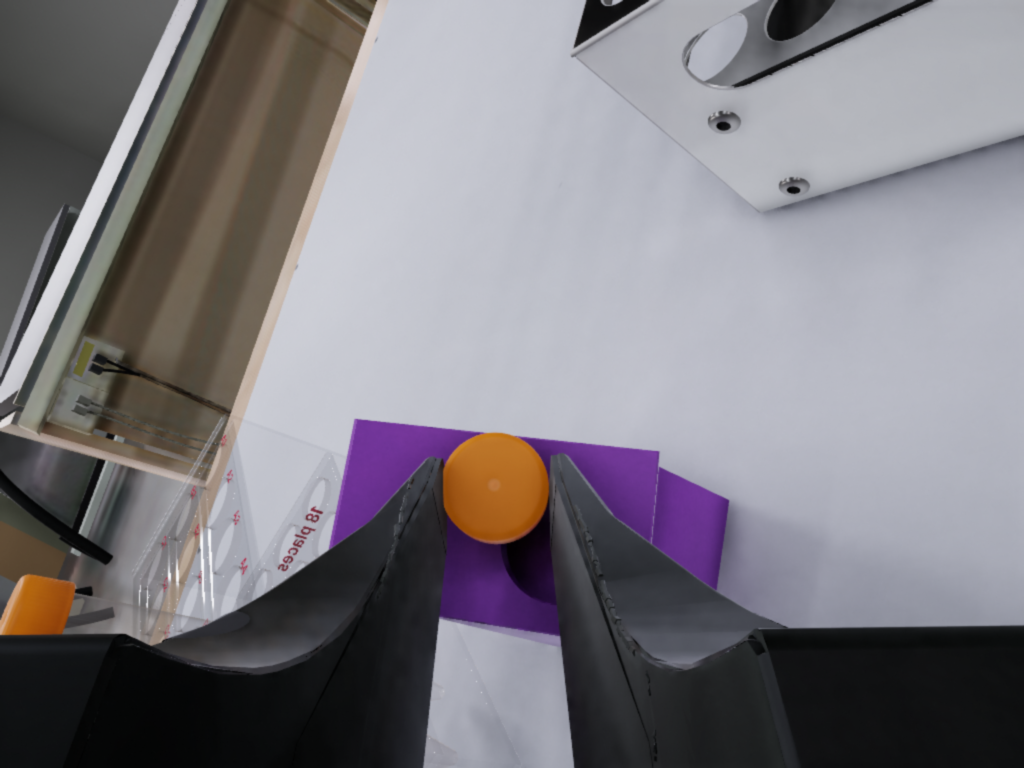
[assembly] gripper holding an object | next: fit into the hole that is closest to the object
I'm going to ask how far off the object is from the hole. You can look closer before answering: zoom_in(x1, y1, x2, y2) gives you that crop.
zoom_in(300, 360, 670, 730)
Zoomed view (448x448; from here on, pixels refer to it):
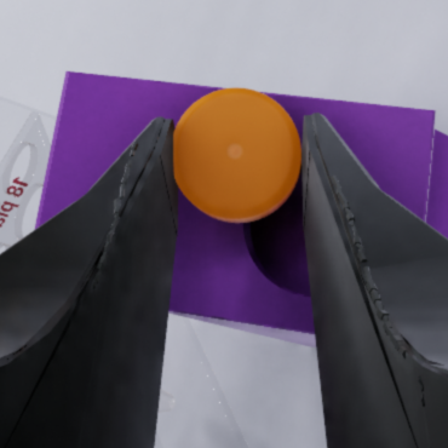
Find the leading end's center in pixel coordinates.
x=238, y=159
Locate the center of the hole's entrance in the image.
x=313, y=222
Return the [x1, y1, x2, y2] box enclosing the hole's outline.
[243, 151, 385, 296]
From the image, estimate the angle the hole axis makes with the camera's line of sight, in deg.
8
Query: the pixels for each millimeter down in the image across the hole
6.1
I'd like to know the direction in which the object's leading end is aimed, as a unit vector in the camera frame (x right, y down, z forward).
[0.03, 0.25, 0.97]
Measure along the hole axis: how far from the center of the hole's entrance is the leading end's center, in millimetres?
Hard to tell when looking along the axis: about 0 to 13 mm. A look from the side would help.
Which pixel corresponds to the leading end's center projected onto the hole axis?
x=311, y=221
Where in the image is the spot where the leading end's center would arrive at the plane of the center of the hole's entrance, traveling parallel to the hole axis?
x=241, y=161
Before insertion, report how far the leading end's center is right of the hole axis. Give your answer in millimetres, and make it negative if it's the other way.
-12
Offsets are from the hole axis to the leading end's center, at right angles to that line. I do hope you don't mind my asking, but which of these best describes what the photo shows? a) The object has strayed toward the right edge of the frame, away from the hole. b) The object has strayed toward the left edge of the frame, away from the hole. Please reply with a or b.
b
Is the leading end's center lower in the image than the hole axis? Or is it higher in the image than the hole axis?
Higher
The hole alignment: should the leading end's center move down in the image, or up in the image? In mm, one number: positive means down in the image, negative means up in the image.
10
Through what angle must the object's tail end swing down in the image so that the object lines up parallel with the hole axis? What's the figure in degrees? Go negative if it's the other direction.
-1
